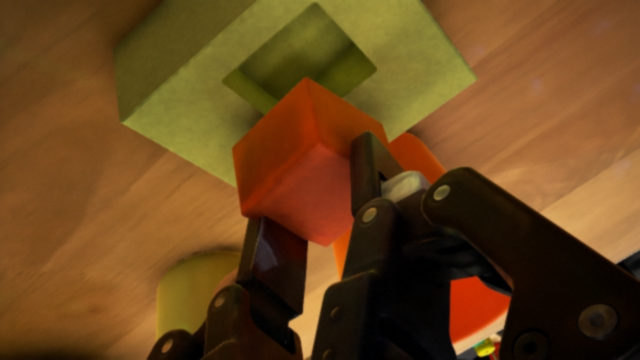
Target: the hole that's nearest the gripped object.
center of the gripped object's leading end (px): [308, 135]
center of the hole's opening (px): [303, 75]
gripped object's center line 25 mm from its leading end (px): [321, 194]
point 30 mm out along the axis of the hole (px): [330, 140]
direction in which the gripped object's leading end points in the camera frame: [-0.18, -0.77, 0.62]
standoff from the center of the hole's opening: 10 mm
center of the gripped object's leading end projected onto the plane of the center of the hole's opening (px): [300, 115]

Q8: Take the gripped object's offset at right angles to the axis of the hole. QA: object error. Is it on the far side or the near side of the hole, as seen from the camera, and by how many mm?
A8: Far side, 16 mm

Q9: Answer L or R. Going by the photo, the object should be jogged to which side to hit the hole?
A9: R

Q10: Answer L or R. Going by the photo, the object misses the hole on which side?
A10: L

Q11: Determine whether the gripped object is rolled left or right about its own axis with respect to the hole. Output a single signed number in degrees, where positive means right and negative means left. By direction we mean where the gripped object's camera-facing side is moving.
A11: -10

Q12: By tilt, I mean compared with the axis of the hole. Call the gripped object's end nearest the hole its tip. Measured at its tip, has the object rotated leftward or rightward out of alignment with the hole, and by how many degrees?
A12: Rightward, 6°

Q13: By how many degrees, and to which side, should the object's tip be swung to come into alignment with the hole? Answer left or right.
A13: 6 degrees, left

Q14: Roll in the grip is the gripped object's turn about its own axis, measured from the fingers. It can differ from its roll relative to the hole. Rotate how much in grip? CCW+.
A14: -10°
